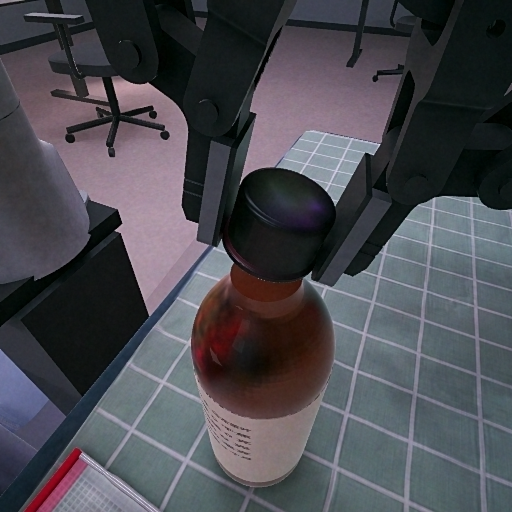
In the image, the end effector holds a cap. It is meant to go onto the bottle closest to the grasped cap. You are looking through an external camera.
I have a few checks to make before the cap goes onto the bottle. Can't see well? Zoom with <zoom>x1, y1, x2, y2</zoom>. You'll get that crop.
<zoom>180, 140, 390, 350</zoom>
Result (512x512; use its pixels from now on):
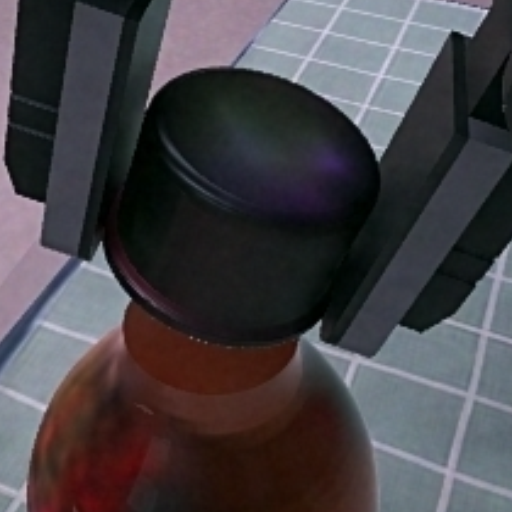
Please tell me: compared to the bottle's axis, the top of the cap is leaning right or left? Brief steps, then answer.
Bottom at (219, 252)
20 mm back along its center line: (266, 142)
If it were straight, that would be at (226, 131)
The difference has a component of 40.4 px right
At about 8.18 px/mm, that's 40.4 / 8.18 = 4.9 mm
Its top leans asin(4.9 / 20) = 14° that way, so its bottom points left
=> right
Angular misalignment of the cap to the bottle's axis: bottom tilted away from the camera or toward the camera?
away
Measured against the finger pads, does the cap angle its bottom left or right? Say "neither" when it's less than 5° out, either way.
neither
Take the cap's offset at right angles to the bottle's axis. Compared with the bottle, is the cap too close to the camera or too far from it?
Too far
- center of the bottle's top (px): (210, 324)
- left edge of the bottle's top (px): (121, 319)
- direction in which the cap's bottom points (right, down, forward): [-0.26, 0.65, 0.72]
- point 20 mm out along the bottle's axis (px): (216, 220)
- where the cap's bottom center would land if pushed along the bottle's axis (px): (215, 314)
